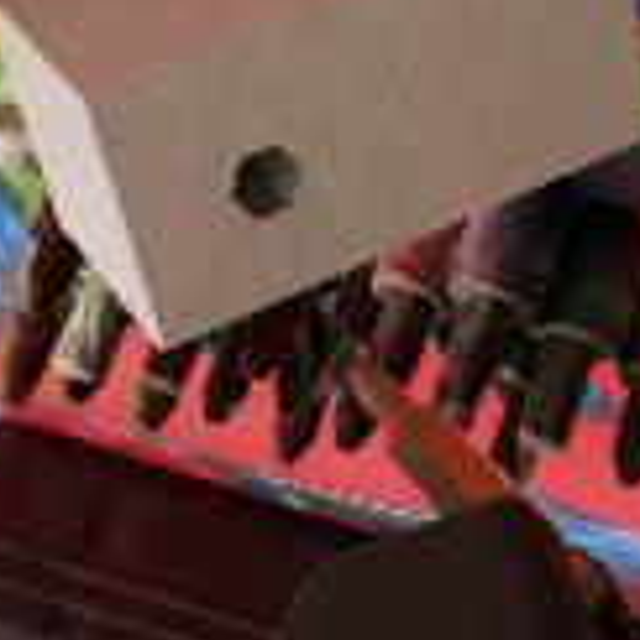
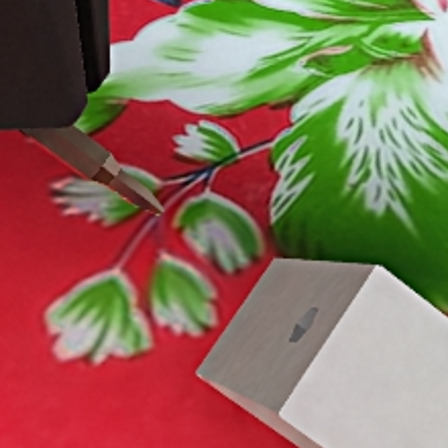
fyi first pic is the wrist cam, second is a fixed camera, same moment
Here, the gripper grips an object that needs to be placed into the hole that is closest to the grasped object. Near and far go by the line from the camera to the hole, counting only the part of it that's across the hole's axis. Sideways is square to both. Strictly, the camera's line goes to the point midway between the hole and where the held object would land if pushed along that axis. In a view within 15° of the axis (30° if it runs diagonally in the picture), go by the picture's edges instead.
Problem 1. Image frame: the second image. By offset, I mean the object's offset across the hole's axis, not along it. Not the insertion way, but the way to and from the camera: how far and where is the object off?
4 mm too close to the camera
